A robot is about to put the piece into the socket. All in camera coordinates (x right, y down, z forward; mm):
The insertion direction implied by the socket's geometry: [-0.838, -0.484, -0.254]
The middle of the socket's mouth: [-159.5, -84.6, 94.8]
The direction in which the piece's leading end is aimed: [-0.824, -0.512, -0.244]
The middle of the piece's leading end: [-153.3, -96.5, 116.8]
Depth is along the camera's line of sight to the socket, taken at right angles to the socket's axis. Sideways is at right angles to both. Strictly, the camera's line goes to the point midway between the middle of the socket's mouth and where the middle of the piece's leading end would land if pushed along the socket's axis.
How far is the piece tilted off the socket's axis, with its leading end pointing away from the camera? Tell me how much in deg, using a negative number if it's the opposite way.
1
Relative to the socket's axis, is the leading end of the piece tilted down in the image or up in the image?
up
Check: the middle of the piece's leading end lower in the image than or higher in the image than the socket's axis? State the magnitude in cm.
higher, 1.34 cm
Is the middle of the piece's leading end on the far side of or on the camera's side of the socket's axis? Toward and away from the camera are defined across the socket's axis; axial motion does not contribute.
far side
